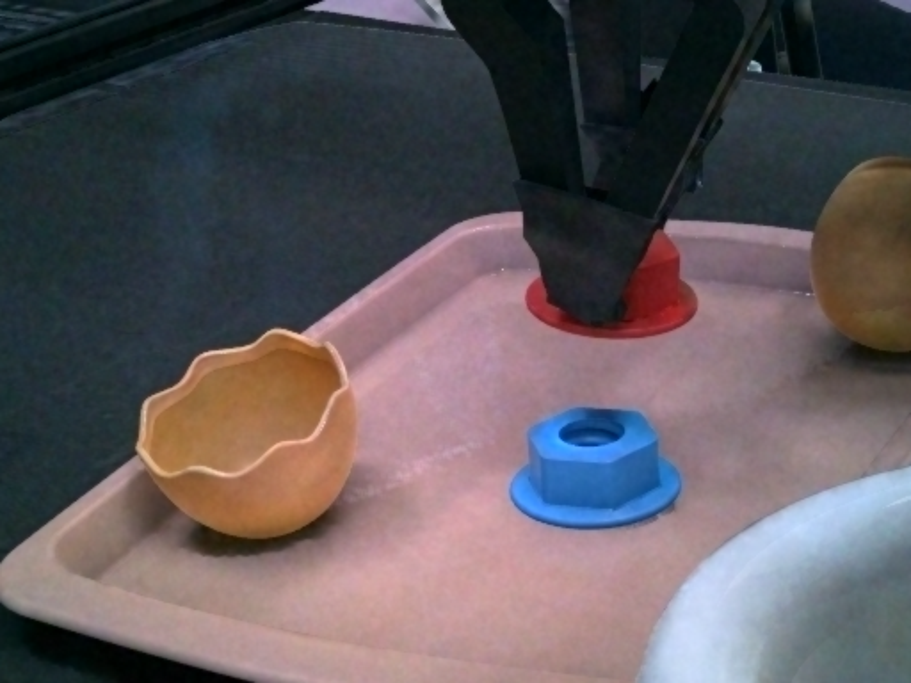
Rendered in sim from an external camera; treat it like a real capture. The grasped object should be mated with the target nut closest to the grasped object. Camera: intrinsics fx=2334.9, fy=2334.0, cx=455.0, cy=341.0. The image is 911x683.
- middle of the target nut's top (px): (591, 431)
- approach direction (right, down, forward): [0.08, 0.92, 0.39]

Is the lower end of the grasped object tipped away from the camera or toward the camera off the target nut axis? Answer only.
away

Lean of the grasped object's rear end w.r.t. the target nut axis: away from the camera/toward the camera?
toward
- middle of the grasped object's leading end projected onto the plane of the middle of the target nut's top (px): (617, 404)

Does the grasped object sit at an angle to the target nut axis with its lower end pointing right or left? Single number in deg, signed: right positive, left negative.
-5

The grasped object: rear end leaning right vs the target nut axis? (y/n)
yes

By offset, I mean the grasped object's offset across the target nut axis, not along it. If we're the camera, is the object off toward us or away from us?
away from us

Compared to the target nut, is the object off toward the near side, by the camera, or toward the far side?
Toward the far side, 12.2 mm.
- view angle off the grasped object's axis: 66°
